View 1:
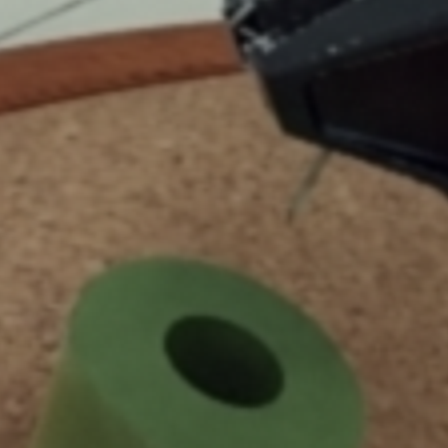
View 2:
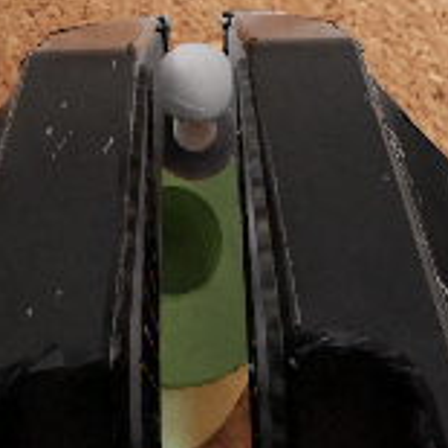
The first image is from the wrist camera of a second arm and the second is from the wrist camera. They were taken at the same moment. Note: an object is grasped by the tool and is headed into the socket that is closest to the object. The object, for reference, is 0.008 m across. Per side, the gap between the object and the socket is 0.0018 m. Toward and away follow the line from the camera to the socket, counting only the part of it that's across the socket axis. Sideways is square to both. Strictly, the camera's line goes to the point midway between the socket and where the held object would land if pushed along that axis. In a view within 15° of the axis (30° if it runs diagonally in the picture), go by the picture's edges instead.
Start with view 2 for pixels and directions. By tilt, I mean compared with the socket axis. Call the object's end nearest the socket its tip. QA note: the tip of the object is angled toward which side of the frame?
Right

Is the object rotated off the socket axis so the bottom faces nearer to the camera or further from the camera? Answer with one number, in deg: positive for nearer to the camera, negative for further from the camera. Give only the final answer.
-3
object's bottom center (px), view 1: (286, 224)
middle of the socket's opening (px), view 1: (224, 359)
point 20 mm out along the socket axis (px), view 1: (302, 191)
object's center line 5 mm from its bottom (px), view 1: (309, 181)
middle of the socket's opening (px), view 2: (171, 238)
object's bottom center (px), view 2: (192, 184)
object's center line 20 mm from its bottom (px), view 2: (195, 97)
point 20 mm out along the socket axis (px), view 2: (189, 165)
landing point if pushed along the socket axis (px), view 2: (178, 240)
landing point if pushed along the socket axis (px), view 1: (225, 354)
